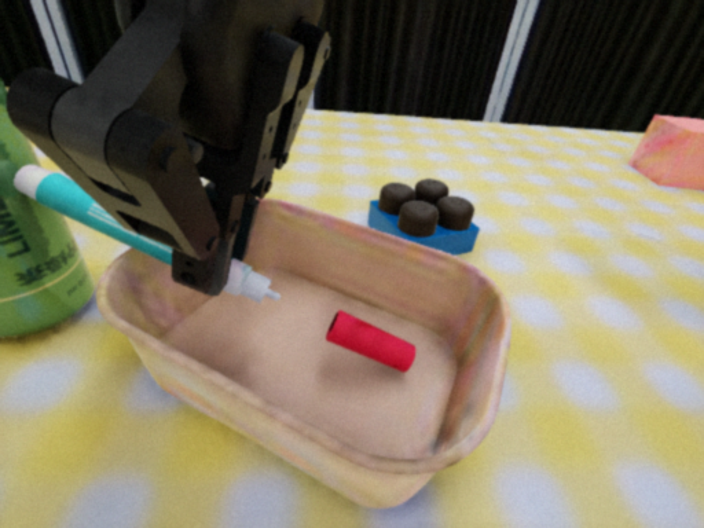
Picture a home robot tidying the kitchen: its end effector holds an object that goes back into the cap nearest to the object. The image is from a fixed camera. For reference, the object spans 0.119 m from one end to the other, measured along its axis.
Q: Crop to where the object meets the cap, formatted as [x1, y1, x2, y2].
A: [190, 220, 360, 390]
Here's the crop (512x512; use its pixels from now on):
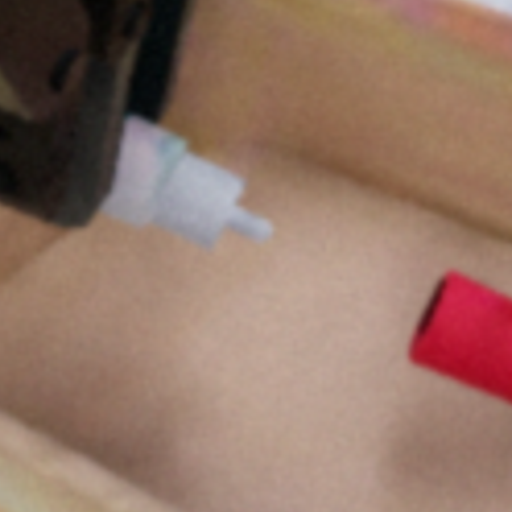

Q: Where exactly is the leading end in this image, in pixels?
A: [271, 236]

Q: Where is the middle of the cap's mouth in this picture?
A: [428, 314]

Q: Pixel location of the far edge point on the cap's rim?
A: [423, 312]

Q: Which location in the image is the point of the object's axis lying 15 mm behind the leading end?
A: [184, 194]

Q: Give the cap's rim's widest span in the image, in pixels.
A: 85

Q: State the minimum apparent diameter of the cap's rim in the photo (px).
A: 11

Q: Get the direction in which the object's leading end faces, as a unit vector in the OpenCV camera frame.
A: [0.88, 0.45, 0.14]

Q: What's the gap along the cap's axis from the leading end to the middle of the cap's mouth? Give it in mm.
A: 28 mm

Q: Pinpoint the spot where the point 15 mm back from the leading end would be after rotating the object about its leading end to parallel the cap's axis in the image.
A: [183, 195]

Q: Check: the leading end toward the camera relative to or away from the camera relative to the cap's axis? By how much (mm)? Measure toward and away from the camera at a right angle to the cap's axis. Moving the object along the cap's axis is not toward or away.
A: Hard to tell from this view: probably between 18 mm toward and 3 mm away. I'd look again from closer, or from another side.
